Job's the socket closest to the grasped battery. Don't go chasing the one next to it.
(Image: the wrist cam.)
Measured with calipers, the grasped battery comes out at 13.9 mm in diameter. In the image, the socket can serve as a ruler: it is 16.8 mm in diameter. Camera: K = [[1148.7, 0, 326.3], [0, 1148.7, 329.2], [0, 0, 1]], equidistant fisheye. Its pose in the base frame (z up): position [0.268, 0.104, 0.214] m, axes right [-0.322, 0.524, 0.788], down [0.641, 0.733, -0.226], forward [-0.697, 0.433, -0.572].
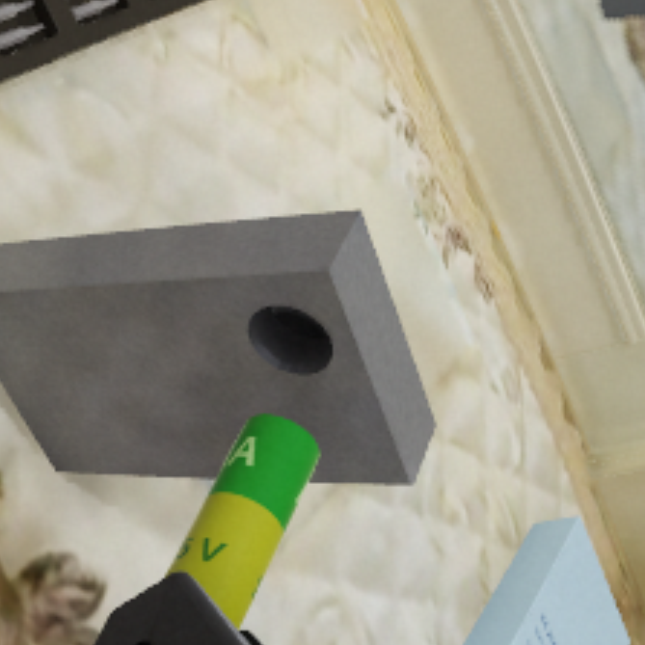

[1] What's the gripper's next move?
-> Swing the grasped battery's rear end 5° toward the camera, pivoting on its leading end. Move the grasped battery 6.8 mm left and 2.5 mm away from the camera. Then push it straight in.
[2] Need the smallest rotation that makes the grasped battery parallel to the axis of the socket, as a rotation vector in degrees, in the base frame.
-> [0, -4, -3]
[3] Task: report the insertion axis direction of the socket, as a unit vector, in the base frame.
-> [-1.00, 0.00, 0.00]
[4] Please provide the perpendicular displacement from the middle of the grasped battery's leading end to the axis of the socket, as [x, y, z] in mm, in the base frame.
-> [0.0, -4.0, -6.1]
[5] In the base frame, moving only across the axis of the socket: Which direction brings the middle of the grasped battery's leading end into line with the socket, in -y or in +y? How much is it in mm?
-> -y, 4.0 mm
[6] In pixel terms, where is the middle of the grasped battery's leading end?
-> [284, 436]
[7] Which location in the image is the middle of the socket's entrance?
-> [289, 341]
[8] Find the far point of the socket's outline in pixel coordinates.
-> [276, 368]
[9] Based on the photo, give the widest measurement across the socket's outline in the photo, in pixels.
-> 91 px
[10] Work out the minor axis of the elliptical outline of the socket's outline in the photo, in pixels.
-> 62 px
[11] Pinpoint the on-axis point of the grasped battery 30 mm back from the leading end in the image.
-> [214, 577]
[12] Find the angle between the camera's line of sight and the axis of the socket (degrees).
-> 47°
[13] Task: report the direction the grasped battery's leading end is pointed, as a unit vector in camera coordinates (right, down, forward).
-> [0.35, -0.69, 0.64]
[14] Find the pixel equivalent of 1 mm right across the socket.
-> 5.4
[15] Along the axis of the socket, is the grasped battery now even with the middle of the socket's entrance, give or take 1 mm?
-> no
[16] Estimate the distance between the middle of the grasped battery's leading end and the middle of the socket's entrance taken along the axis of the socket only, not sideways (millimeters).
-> 22.6 mm
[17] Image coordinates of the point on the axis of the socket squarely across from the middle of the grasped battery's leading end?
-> [244, 425]
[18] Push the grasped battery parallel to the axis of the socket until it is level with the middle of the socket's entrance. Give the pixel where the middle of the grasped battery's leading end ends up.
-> [327, 349]
